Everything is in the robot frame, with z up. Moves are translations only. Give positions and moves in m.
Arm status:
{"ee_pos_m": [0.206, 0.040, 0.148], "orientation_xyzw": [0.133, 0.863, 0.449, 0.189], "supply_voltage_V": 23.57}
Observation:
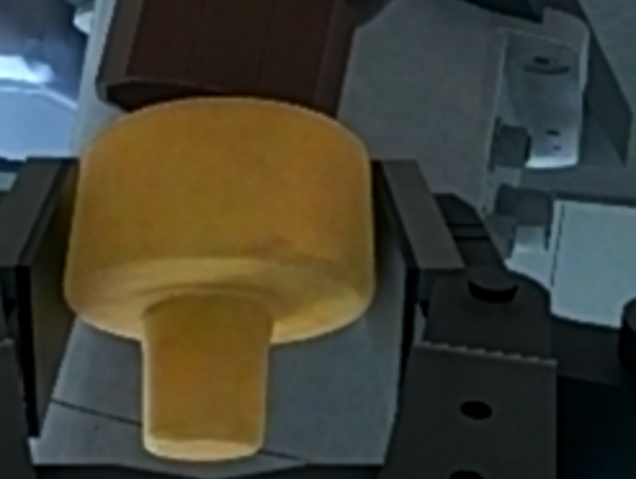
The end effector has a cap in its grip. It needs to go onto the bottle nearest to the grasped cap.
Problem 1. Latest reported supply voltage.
23.57 V
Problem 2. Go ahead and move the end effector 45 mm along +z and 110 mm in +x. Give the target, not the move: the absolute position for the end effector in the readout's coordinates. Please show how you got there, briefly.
Now at [0.206, 0.040, 0.148]
Move by [0.110, 0.000, 0.045]
x: 0.206 + 0.110 = 0.316
y: 0.040 + 0.000 = 0.040
z: 0.148 + 0.045 = 0.193
Final answer: [0.316, 0.040, 0.193]
